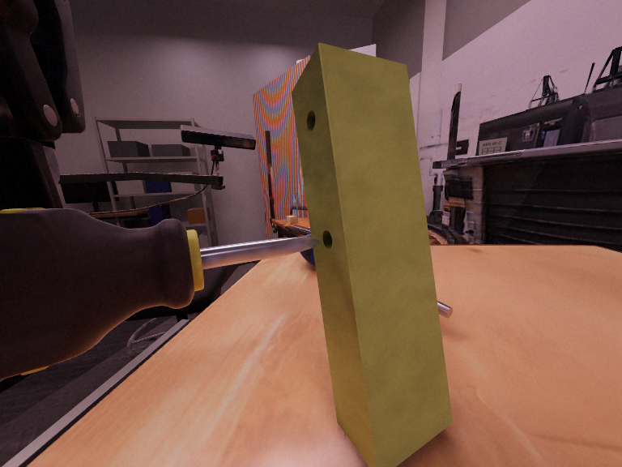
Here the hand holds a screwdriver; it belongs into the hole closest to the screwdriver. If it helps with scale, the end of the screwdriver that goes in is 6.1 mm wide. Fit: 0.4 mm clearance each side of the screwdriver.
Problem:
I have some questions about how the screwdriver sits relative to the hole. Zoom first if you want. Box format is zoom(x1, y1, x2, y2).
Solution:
zoom(250, 180, 370, 300)
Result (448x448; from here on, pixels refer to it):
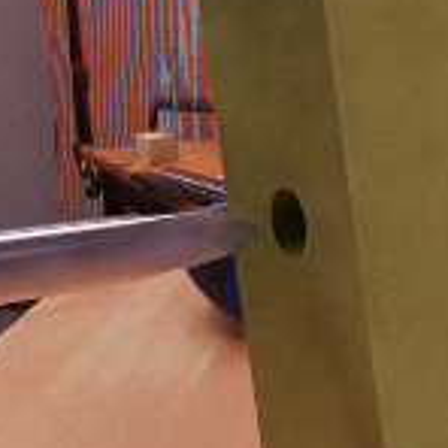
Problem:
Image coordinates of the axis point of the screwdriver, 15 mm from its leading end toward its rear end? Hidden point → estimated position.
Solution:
(111, 251)
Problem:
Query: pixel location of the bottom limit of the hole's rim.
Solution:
(293, 257)
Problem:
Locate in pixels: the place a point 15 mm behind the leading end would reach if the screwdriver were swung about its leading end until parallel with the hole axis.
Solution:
(108, 255)
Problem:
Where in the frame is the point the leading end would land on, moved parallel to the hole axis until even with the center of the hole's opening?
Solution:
(287, 225)
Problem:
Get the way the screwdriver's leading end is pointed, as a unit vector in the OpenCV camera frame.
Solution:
[0.87, -0.11, 0.48]
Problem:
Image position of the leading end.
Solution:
(257, 230)
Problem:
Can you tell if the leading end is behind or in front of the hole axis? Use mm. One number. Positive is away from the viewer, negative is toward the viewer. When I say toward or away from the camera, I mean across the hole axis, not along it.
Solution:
+0.2
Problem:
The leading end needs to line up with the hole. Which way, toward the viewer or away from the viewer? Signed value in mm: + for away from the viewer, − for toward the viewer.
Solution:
-0.2
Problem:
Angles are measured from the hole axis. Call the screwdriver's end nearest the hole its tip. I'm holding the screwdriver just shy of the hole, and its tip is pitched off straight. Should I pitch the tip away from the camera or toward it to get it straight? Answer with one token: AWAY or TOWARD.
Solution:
TOWARD
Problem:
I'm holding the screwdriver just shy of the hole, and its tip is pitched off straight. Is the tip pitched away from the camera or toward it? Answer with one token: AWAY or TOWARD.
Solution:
AWAY
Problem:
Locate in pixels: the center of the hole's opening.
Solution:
(288, 222)
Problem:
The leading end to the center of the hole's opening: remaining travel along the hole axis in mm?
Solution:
3.4 mm
